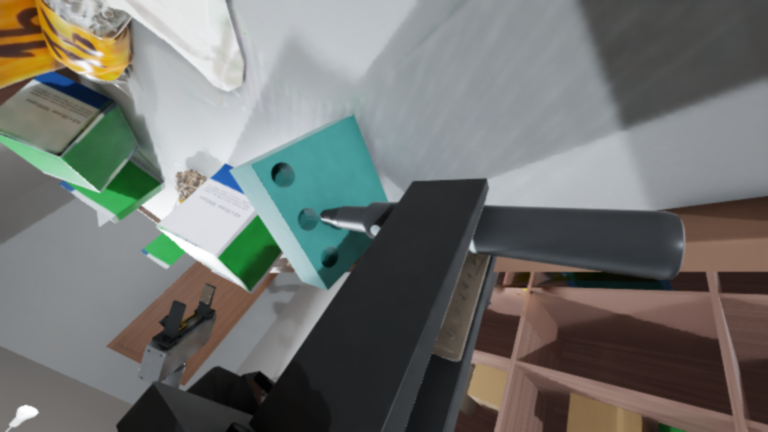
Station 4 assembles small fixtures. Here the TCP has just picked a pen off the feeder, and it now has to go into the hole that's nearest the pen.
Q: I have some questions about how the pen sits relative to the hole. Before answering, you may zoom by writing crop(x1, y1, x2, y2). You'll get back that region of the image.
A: crop(270, 150, 370, 250)
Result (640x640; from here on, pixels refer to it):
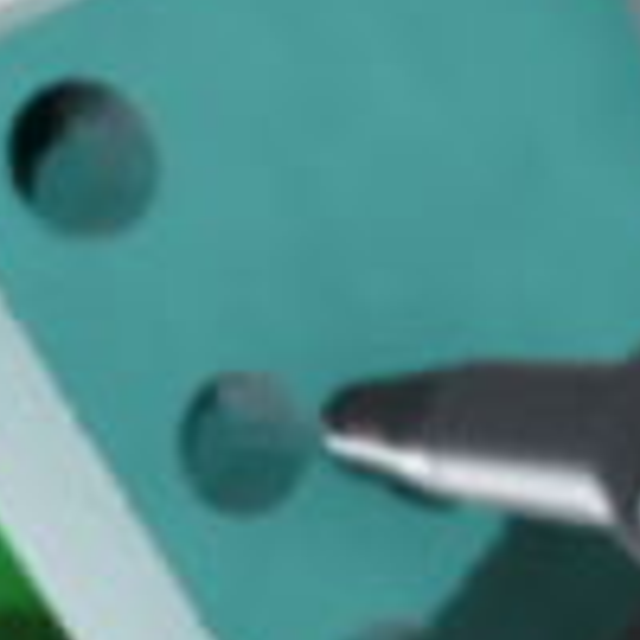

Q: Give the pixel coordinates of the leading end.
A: (325, 417)

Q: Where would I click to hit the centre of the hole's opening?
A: (246, 443)

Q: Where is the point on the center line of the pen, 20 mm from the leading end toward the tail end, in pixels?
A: (504, 432)

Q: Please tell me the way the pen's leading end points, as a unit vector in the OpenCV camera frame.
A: [-0.79, -0.06, 0.61]

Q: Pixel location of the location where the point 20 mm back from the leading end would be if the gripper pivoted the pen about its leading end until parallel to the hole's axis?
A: (491, 423)

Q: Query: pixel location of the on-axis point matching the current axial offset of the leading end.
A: (319, 447)

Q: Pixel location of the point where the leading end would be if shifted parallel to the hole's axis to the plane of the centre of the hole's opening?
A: (251, 414)

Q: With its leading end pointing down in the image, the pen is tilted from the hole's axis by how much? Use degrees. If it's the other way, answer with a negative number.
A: -1.8

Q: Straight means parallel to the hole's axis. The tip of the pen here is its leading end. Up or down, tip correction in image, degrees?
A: Down 1.8°

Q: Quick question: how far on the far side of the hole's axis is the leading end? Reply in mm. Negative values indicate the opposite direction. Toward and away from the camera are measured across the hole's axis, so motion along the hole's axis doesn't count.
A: 0

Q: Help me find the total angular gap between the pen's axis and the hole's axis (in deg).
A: 4.1
